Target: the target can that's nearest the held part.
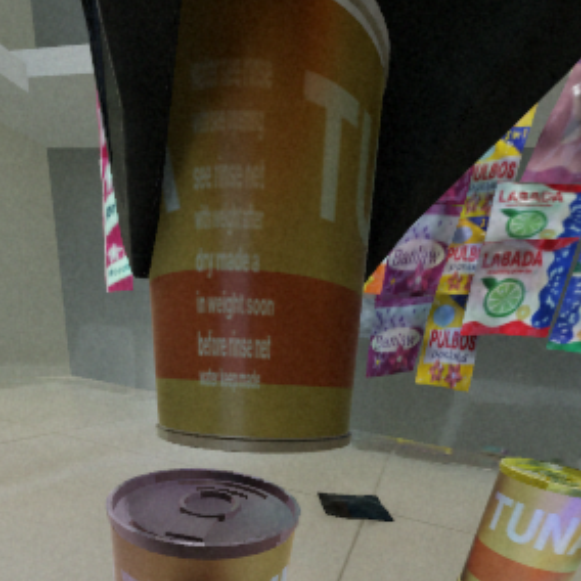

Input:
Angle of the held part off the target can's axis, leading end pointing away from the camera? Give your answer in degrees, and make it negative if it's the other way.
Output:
-6
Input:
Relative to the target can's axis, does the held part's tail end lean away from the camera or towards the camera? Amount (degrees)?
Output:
Away, 6 deg
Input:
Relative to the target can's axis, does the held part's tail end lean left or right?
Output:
Left
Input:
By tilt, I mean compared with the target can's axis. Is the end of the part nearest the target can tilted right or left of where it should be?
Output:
right
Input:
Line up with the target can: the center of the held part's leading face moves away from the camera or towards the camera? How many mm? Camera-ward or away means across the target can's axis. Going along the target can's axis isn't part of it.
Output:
Towards, 5.1 mm
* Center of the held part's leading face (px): x=255, y=436
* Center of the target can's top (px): x=208, y=498
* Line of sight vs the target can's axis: 67 deg
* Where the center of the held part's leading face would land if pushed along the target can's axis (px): x=250, y=494
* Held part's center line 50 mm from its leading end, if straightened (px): x=275, y=221
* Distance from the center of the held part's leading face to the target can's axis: 13.2 mm
